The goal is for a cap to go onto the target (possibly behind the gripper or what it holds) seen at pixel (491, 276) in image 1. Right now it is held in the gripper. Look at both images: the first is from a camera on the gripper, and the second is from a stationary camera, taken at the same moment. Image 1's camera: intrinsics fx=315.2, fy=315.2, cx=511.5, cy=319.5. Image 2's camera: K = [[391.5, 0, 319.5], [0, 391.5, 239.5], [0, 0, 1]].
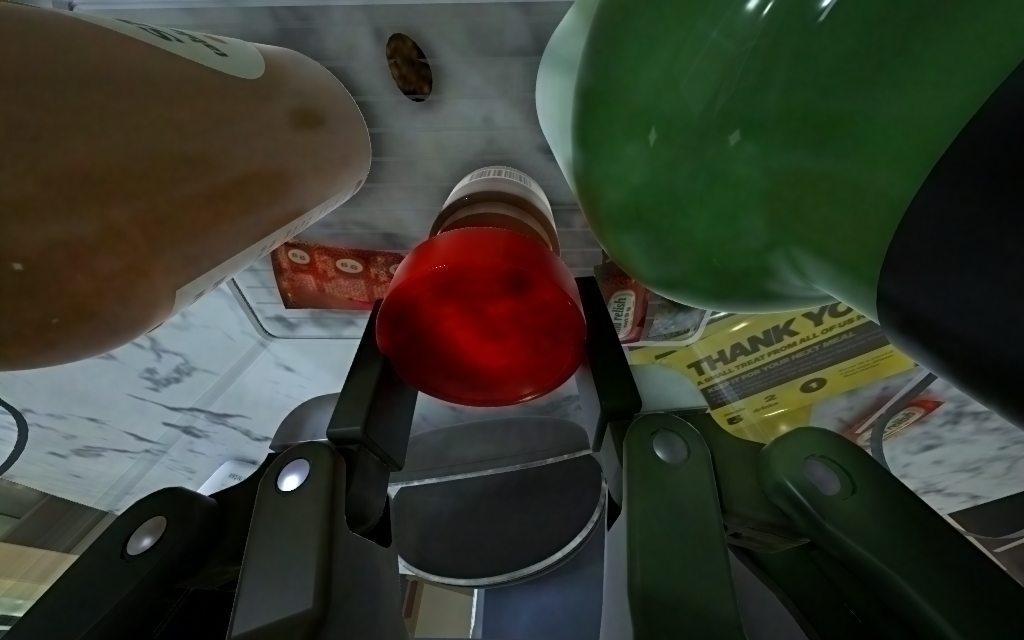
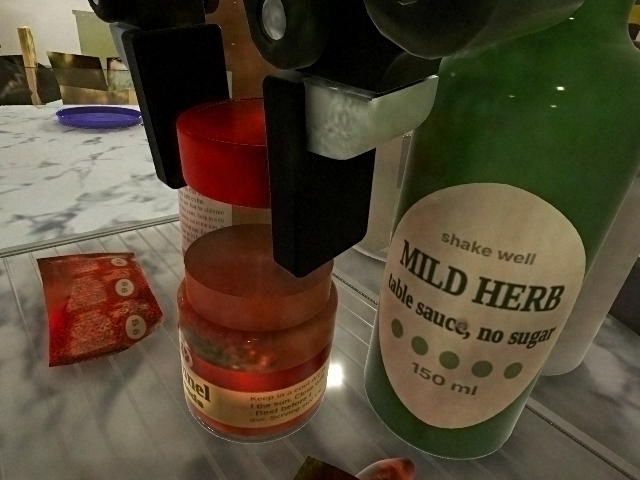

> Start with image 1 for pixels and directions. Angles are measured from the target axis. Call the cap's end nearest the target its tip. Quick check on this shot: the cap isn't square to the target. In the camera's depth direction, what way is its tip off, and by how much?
Toward the camera, 5°
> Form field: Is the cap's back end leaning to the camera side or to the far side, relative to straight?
The back end leans 5° to the far side.
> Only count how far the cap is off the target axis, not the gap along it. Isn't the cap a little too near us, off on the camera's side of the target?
Yes
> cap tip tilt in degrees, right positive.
-2
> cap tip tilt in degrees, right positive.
-2
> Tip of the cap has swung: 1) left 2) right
1
